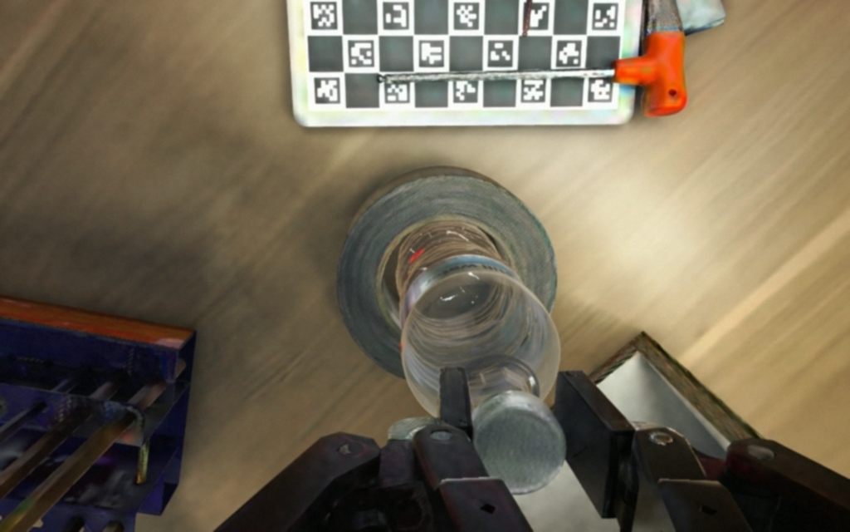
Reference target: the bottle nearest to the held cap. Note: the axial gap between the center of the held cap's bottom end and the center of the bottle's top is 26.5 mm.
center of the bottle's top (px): (500, 406)
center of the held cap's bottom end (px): (511, 433)
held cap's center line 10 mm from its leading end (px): (519, 452)
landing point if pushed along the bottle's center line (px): (495, 390)
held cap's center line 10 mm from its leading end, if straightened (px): (518, 454)
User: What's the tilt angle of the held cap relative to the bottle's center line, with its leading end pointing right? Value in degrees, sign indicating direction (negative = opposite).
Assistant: -1
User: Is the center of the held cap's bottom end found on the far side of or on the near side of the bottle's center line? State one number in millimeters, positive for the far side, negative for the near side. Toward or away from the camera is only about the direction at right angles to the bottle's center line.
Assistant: -6
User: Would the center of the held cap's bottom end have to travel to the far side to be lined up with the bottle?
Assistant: yes
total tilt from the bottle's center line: 2°
